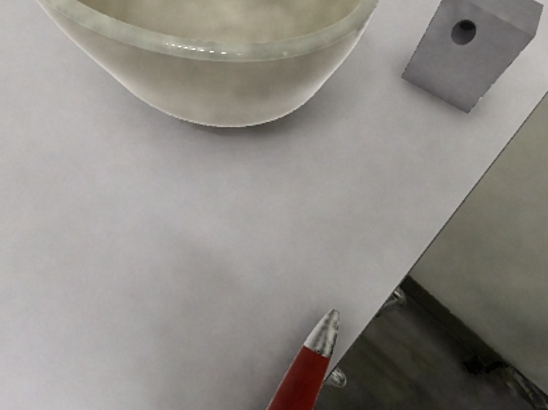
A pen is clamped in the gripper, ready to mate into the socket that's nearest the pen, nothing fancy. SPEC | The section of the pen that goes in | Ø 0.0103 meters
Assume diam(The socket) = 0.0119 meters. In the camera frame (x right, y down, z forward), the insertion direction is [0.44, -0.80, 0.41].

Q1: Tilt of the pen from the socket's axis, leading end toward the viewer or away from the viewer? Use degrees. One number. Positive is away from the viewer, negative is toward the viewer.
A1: -12

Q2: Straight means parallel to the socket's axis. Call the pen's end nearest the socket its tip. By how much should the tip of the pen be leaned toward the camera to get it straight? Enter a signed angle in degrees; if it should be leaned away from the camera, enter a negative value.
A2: -12°

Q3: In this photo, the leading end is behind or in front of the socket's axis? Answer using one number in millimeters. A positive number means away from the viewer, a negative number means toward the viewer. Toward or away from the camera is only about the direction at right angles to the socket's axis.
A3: 12.2

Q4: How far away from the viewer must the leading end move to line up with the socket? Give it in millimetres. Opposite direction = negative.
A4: -12.2
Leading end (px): (335,310)
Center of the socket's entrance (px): (463,32)
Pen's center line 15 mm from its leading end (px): (316,352)
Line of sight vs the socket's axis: 26 degrees
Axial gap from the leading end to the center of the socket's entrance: 158.9 mm
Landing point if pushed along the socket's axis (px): (452,56)
